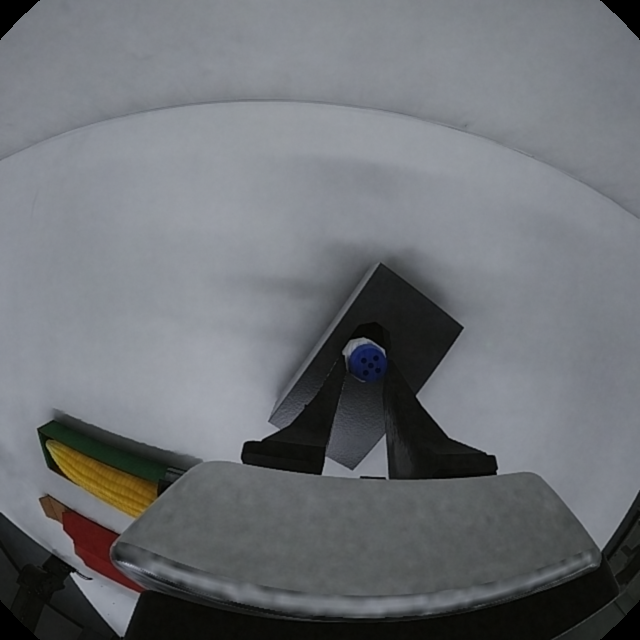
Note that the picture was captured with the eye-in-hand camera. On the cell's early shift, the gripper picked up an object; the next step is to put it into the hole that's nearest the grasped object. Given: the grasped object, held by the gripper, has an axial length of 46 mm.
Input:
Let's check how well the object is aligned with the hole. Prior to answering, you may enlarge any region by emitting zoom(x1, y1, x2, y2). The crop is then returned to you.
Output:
zoom(320, 300, 420, 400)
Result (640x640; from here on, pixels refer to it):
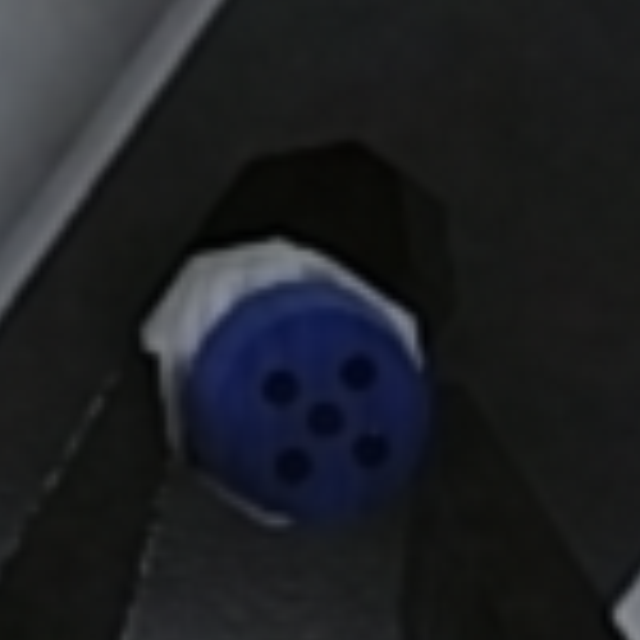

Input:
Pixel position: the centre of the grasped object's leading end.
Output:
[253, 351]

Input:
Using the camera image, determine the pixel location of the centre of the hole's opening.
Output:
[322, 279]

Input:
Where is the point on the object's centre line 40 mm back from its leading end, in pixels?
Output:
[314, 408]

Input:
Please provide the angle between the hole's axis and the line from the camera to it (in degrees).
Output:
15°

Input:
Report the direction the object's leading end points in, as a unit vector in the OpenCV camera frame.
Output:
[0.01, 0.00, 1.00]

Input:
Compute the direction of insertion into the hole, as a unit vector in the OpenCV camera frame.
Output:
[0.01, -0.12, 0.99]

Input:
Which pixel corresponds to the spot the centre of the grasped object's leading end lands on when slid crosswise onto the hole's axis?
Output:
[325, 282]

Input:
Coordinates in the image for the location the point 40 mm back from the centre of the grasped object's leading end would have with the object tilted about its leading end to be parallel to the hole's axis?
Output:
[311, 465]

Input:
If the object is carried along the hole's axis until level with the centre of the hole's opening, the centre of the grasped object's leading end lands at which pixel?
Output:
[251, 347]

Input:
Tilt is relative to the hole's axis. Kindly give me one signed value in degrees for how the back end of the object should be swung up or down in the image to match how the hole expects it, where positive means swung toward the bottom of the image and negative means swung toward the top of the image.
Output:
+7°

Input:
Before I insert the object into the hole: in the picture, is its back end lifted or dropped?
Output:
Lifted

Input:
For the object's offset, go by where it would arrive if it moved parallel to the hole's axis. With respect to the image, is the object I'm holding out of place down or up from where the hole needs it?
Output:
down

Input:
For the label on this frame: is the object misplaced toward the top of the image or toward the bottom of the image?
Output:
Bottom

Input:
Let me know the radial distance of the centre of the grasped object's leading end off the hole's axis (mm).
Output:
10.3 mm
